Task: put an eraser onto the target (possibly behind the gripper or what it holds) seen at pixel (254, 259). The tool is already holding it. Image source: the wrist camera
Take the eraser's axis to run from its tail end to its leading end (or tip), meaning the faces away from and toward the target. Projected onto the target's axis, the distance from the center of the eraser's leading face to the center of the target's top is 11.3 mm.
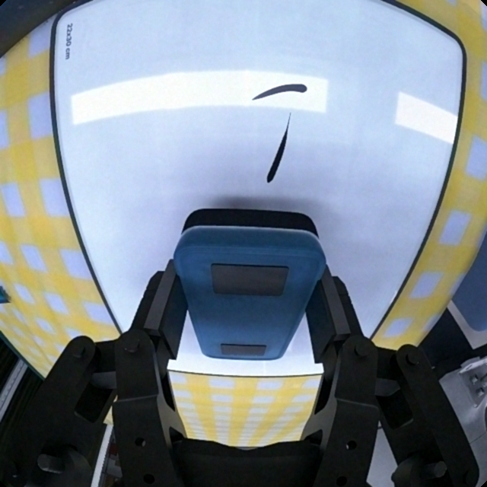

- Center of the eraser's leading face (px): (246, 291)
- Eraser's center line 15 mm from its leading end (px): (245, 314)
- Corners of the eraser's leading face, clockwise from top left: (183, 206), (318, 212), (279, 333), (207, 330)
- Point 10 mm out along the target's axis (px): (255, 270)
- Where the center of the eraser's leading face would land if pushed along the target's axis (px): (246, 278)
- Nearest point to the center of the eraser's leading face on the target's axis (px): (255, 272)

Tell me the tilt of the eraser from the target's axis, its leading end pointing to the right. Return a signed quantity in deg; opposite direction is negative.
+1

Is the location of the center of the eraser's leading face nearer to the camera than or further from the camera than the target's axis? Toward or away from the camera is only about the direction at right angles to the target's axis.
Further

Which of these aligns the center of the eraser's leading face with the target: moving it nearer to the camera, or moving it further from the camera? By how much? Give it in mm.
13.9 mm nearer

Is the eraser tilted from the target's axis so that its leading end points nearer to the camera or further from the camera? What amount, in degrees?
11° nearer

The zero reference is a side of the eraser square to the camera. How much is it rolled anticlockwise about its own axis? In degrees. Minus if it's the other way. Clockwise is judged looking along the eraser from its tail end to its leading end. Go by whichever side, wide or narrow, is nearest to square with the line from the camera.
-1

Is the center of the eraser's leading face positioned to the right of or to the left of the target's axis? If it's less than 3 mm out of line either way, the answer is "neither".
Left

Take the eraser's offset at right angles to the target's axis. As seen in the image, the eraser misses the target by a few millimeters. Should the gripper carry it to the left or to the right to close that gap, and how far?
To the right, 5.2 mm
